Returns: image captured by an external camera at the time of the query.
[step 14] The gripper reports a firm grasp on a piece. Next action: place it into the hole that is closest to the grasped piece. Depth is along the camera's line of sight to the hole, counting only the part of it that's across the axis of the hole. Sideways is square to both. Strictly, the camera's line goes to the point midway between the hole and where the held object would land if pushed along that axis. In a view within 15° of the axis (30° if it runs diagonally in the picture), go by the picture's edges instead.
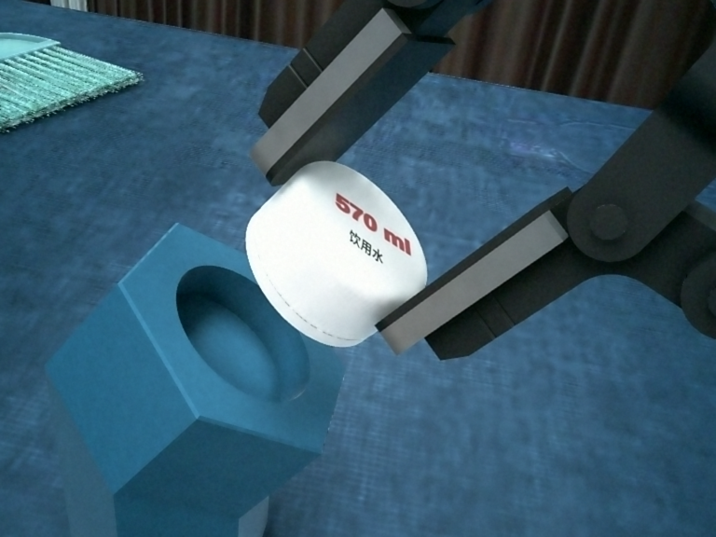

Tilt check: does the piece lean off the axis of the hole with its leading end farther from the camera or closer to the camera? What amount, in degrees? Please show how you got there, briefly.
If it were straight, the piece would be seen about 63° from end-on
It's seen about 55° from end-on
Its rear end leans 63 - 55 = 8° closer to the camera, so its leading end points farther from the camera
=> farther, 8 degrees
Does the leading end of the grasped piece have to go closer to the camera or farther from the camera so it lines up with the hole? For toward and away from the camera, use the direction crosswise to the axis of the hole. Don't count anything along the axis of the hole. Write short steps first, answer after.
Leading end at (311, 275), hole at (246, 330)
Gap along the axis ≈ 20.9 mm
Pushed straight in, it lands at (246, 337)
Its miss has a component of 4.7 px closer to the camera
Scale that way ≈ 2.7 px/mm
Offset = 4.7 / 2.7 = 1.7 mm
=> farther
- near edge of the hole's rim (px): (208, 366)
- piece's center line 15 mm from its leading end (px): (362, 233)
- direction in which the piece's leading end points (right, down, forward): [-0.66, 0.53, 0.52]
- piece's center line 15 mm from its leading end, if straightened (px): (362, 227)
